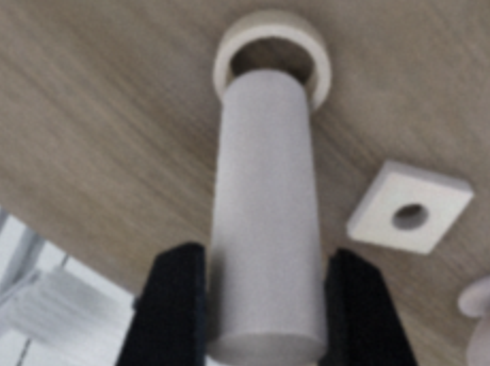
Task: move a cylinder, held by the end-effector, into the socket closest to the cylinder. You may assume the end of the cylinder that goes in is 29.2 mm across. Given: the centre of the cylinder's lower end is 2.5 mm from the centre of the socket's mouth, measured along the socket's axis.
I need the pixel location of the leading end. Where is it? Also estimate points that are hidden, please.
(265, 102)

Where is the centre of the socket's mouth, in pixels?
(272, 79)

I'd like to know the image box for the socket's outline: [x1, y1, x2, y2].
[225, 36, 319, 119]

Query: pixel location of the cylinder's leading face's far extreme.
(264, 131)

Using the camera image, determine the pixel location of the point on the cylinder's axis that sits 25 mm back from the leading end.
(265, 154)

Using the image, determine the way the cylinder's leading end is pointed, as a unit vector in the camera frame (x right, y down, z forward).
[-0.01, -0.65, 0.76]

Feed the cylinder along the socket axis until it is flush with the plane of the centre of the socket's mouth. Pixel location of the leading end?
(265, 98)

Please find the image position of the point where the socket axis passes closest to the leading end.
(272, 83)

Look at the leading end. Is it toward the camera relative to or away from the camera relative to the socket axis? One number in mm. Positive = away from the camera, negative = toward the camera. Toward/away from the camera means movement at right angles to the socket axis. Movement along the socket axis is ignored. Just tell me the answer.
+7.7

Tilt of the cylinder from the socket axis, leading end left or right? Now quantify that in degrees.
1 degree left

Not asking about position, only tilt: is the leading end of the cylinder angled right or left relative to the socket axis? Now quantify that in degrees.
1 degree left

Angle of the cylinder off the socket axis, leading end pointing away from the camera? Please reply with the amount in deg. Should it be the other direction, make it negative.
-9

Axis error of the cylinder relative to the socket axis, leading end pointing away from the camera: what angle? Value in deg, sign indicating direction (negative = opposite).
-9

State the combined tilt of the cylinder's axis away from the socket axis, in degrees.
9

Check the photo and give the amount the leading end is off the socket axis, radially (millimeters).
8.1
